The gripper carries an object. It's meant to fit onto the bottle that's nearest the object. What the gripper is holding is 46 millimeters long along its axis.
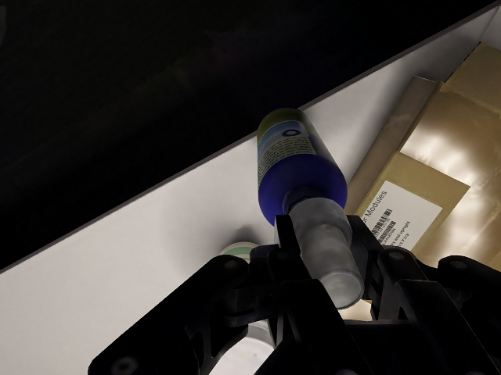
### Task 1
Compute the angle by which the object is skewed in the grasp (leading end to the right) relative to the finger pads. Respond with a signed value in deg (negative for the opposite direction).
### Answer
0
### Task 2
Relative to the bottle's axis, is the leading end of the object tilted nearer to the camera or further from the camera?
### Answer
Nearer
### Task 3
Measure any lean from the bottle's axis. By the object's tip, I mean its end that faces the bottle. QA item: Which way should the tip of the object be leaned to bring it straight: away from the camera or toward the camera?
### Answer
The tip should be leaned 2° away from the camera.
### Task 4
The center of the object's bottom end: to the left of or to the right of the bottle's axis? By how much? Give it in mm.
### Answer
Right, 2 mm
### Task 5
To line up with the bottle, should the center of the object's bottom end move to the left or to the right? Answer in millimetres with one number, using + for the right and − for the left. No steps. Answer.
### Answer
-2
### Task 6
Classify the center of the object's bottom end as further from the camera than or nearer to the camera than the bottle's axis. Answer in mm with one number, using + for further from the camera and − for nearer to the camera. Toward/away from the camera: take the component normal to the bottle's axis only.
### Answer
-2
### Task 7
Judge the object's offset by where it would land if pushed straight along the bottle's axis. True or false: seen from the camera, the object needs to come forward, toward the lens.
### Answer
False
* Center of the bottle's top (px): (308, 215)
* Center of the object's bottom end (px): (315, 224)
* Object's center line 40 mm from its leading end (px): (335, 280)
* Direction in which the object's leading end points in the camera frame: [-0.01, -0.44, 0.90]
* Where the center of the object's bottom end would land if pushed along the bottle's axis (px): (311, 211)
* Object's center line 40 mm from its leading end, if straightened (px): (333, 278)
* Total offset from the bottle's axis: 3 mm
